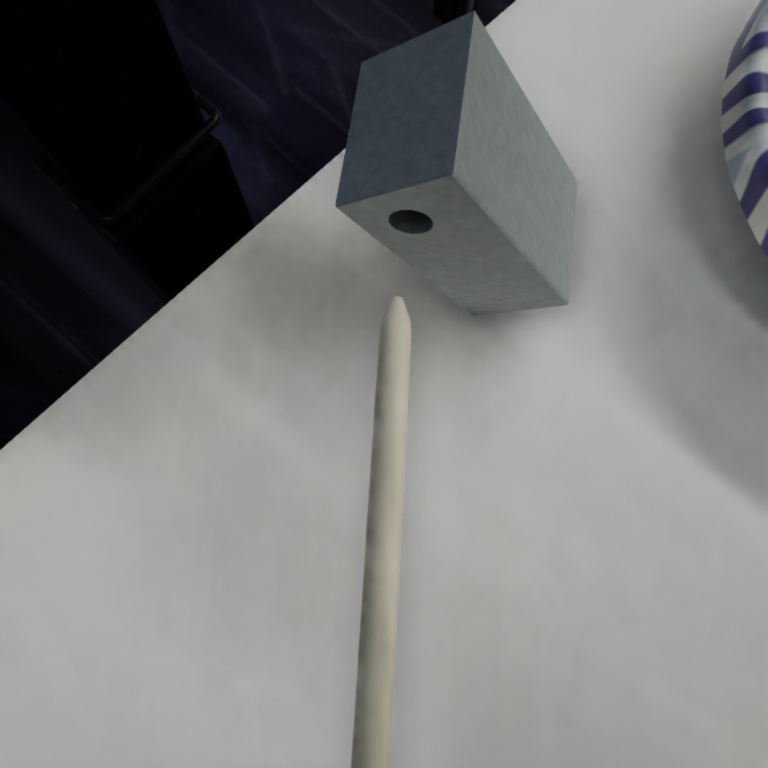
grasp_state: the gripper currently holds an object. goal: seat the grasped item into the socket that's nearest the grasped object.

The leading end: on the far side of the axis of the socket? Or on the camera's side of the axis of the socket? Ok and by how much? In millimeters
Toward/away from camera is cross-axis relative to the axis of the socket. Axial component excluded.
1.9 mm to the camera's side
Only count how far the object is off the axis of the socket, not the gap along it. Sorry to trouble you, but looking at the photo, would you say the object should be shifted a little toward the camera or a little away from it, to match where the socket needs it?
away
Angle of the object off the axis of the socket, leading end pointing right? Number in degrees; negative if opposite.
-5
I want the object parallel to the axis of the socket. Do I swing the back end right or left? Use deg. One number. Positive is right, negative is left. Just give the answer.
-5
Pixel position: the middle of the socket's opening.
[410, 222]
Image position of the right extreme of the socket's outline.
[433, 225]
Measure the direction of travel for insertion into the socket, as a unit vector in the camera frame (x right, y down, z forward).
[0.14, -0.96, 0.25]
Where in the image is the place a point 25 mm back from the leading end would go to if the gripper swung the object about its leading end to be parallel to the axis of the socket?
[376, 435]
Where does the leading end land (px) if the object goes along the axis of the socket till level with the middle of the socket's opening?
[409, 216]
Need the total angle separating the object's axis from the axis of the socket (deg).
5
